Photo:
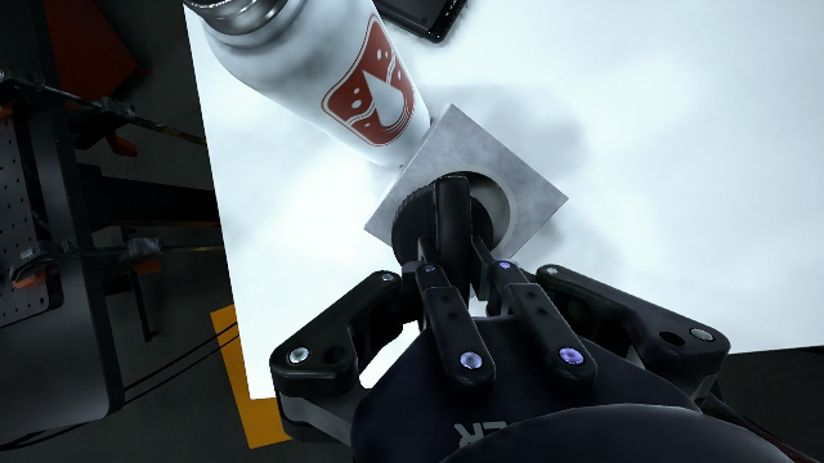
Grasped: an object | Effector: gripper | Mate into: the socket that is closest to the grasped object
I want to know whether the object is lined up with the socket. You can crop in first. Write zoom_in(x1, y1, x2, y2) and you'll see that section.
zoom_in(290, 100, 560, 370)
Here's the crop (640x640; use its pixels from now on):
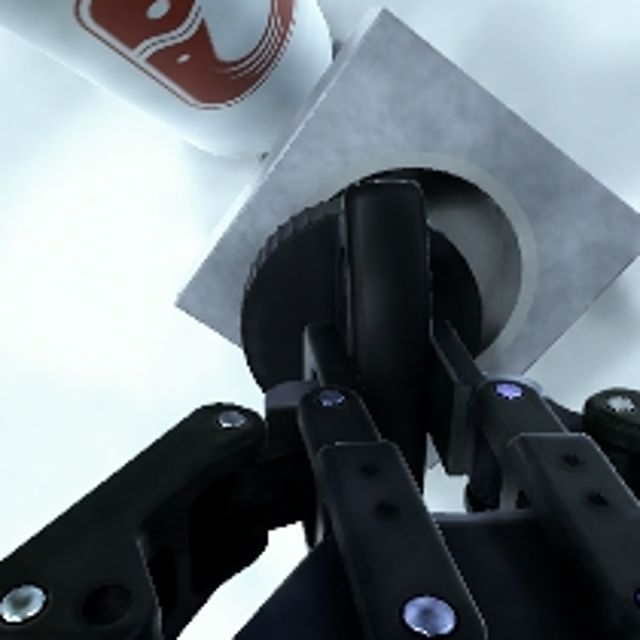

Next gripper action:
Tilt the object's rear end 4° left, pivoting on its leading end. Move the object 18 mm right. Then slide it straight in.

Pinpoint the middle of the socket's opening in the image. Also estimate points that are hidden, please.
(405, 282)

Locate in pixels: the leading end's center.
(352, 303)

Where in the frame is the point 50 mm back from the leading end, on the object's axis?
(379, 373)

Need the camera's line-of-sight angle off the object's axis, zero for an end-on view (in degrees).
21°

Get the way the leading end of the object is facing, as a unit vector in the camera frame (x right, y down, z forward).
[-0.05, -0.35, 0.94]

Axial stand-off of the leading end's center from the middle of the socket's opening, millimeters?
Can't tell exactly at this size: roughly 0 to 16 mm. A closer look would settle it.

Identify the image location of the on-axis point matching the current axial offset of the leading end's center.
(407, 287)

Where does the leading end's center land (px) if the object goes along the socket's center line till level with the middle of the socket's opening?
(351, 298)
